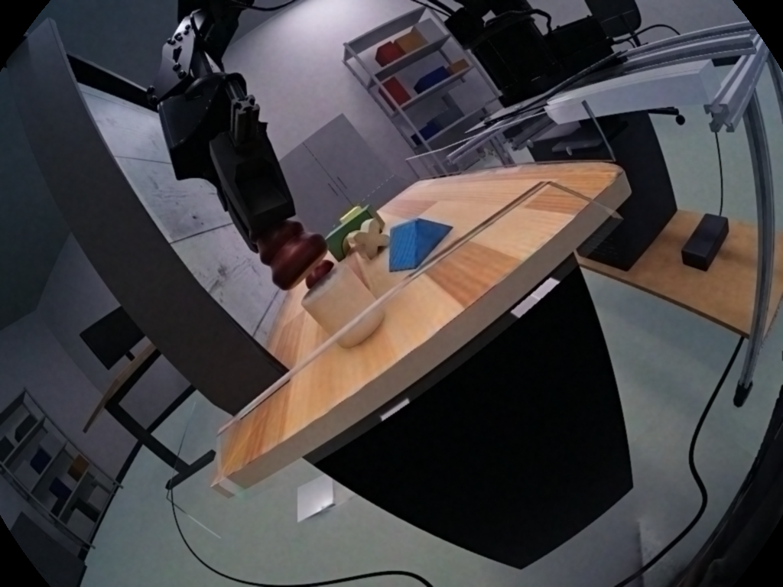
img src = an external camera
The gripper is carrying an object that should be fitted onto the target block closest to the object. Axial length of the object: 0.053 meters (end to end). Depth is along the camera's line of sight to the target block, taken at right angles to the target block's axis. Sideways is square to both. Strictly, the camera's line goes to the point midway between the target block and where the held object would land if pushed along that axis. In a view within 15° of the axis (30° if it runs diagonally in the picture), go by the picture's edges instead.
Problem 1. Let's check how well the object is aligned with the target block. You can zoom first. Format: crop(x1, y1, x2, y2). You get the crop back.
crop(240, 200, 390, 350)
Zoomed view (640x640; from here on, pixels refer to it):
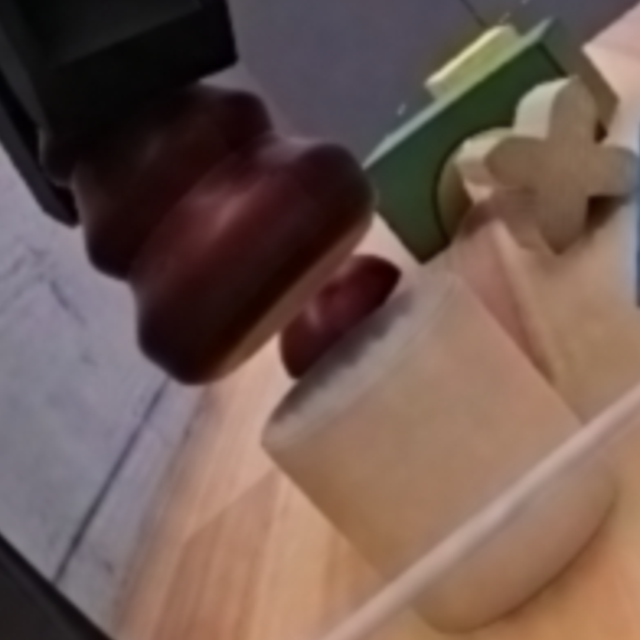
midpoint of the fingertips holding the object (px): [150, 139]
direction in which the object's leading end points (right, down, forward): [0.71, 0.70, 0.13]

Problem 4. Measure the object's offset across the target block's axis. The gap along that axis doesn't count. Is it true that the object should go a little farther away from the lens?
No
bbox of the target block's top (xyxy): [256, 268, 455, 445]

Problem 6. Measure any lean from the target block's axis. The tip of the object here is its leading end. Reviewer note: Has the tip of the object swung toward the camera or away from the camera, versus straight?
The tip has swung 13° toward the camera.

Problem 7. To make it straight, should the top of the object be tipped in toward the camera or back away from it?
It should be tipped 13 degrees in toward the camera.
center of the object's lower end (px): [294, 301]
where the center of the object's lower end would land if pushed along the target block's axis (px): [335, 348]
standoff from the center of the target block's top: 7.3 mm
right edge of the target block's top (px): [452, 267]
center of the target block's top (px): [353, 354]
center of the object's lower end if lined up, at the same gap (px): [309, 303]
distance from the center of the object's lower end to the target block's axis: 10.3 mm
